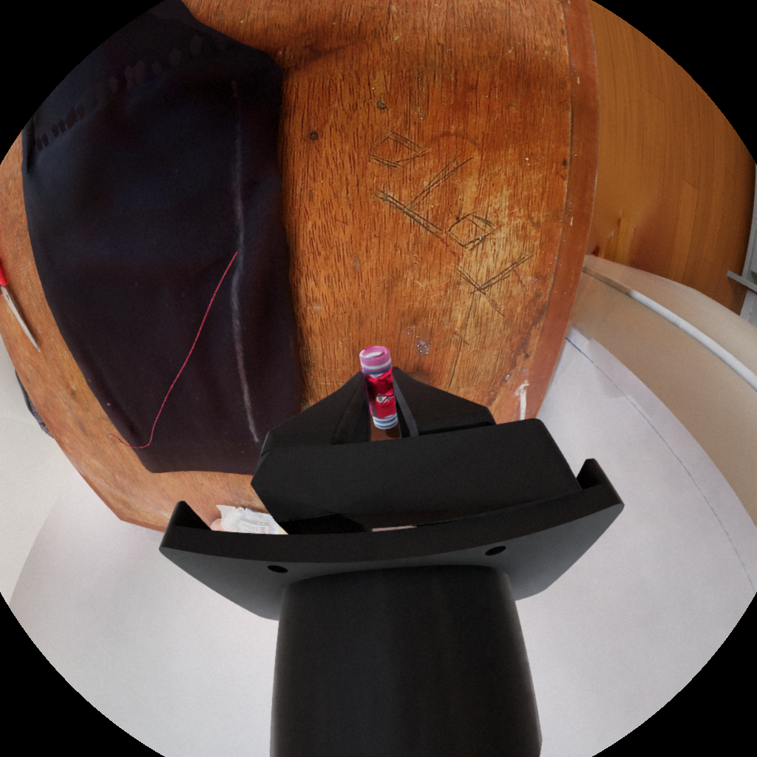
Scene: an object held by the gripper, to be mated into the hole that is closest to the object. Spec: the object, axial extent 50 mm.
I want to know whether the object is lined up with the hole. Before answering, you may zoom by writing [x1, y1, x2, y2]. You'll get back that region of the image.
[300, 300, 460, 460]
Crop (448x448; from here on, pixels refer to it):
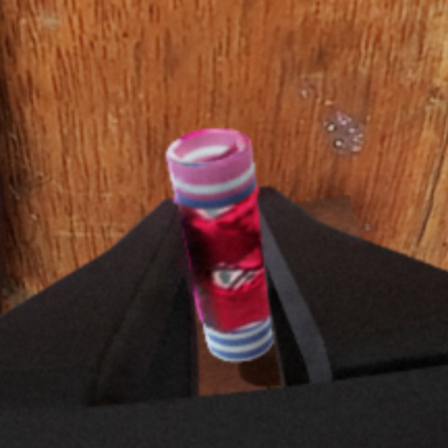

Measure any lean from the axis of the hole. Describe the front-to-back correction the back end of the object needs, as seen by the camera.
Leaning away from the camera

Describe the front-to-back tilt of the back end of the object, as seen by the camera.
Leaning toward the camera
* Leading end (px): (241, 340)
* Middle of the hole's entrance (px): (274, 364)
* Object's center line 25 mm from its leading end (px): (226, 255)
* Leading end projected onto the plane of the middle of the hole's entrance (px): (246, 371)
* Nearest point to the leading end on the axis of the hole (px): (269, 333)
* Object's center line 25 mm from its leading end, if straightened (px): (223, 238)
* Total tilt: 10.7°
